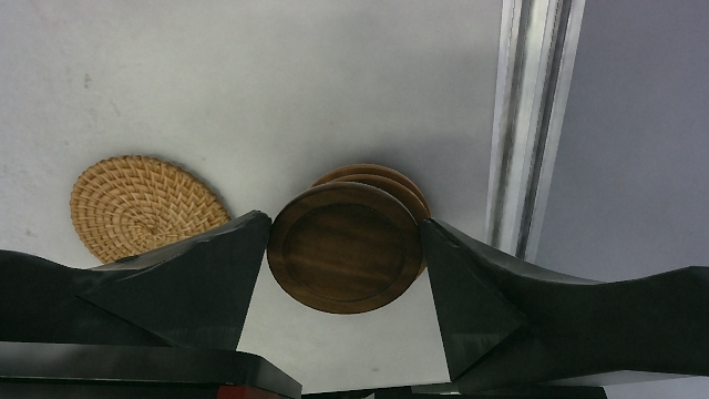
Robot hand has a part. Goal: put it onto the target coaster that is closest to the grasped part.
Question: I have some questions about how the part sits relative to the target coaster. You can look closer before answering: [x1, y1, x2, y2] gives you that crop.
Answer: [180, 50, 500, 370]
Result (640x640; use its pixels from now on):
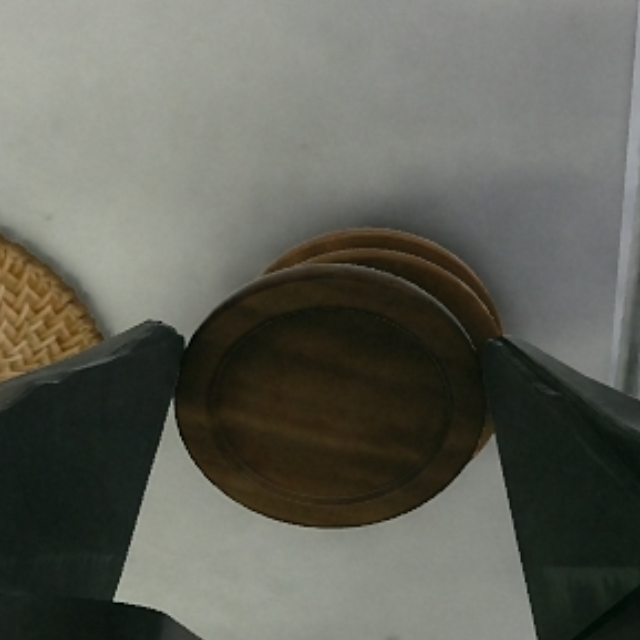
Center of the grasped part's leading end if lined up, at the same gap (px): (367, 406)
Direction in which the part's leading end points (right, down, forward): [0.00, -0.43, 0.90]

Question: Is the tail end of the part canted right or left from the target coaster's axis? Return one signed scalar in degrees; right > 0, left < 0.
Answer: -0.1
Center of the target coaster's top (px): (366, 391)

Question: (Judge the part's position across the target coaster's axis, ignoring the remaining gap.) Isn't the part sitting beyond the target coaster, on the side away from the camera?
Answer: No

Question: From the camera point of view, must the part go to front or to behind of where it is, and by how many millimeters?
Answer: To behind, 2 mm
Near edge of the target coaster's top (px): (368, 254)
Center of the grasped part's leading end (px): (331, 401)
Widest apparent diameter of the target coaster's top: 288 px
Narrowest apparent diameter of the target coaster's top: 246 px
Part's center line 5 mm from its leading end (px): (330, 411)
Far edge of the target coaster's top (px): (365, 502)
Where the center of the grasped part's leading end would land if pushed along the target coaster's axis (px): (332, 387)
